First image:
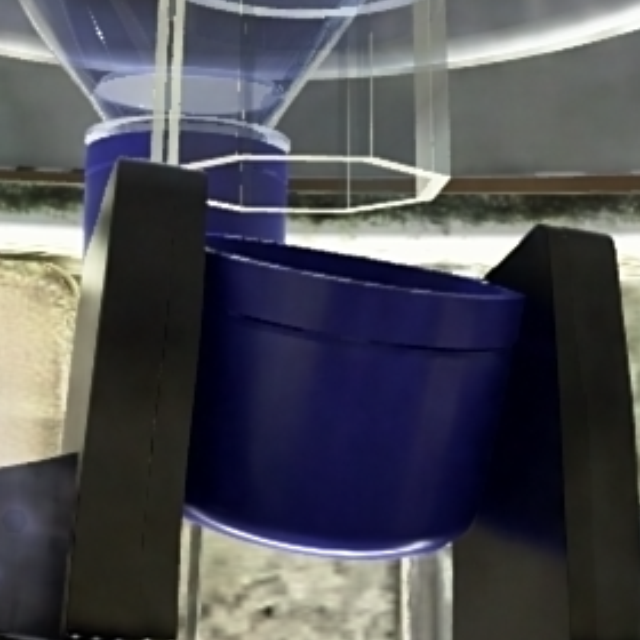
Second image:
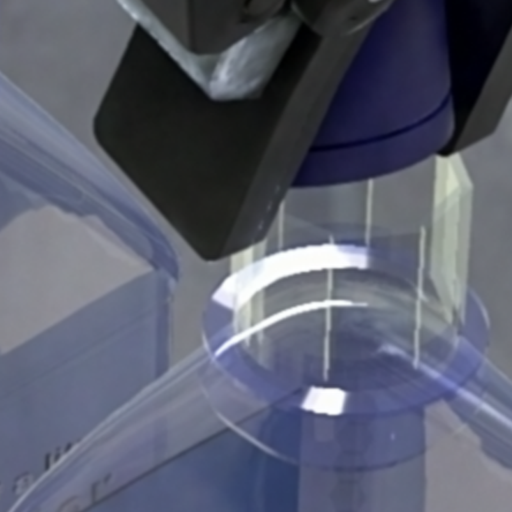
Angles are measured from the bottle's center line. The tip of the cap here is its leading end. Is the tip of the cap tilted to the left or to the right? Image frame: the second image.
The tip is tilted to the right.
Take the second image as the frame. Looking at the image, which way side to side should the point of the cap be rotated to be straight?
Left
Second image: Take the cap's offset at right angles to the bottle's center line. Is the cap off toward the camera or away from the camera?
toward the camera
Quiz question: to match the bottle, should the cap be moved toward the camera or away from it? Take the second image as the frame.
Away from it
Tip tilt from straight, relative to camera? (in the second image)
14.1° toward the camera.
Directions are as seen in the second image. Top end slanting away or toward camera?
away
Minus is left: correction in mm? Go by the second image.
5.1 mm
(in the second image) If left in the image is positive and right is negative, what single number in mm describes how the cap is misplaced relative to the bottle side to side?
+5.1 mm
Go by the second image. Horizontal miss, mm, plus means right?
-5.1 mm
